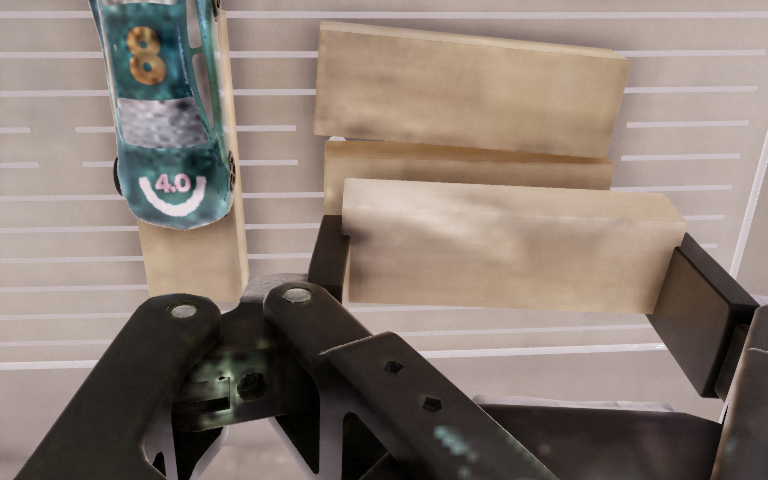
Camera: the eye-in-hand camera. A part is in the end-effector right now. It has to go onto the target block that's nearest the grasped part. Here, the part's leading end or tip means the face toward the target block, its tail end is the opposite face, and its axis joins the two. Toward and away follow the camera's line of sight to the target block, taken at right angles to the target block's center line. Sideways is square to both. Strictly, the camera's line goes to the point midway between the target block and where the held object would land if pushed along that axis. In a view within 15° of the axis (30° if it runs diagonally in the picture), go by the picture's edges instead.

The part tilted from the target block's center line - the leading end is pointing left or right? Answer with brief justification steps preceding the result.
Leading end at [498, 231]
10 mm back along its center line: [505, 253]
If it were straight, that would be at [506, 250]
The difference has a component of 2.3 px left
At about 4.41 px/mm, that's 2.3 / 4.41 = 0.5 mm
Its tail end leans asin(0.5 / 10) = 3° that way, so its leading end points right
Answer: Right
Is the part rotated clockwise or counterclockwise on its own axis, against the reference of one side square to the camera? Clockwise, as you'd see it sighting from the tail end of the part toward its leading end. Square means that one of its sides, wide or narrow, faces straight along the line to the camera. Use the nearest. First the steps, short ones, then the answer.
Across its leading end, its midline runs from [342, 224] to [649, 238]
Square to the camera, that would run from [354, 279] to [653, 179]
So it's rolled about 25° clockwise
Answer: Clockwise
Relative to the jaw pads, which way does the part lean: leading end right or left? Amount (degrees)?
Left, 2°
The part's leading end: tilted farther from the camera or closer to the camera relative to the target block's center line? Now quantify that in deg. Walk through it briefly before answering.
Leading end at [498, 231]
10 mm back along its center line: [505, 253]
If it were straight, that would be at [506, 250]
The difference has a component of 1.6 px farther from the camera
At about 3.75 px/mm, that's 1.6 / 3.75 = 0.4 mm
Its tail end leans asin(0.4 / 10) = 2° that way, so its leading end points closer to the camera
Answer: Closer, 2°
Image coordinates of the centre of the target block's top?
[467, 208]
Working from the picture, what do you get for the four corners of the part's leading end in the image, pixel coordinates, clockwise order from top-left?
[344, 176], [663, 192], [636, 280], [341, 268]
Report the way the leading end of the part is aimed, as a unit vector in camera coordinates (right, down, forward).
[-0.02, -0.51, 0.86]
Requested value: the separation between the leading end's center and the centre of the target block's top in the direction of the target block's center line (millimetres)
15.2 mm
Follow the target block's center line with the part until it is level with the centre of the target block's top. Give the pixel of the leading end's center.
[486, 206]
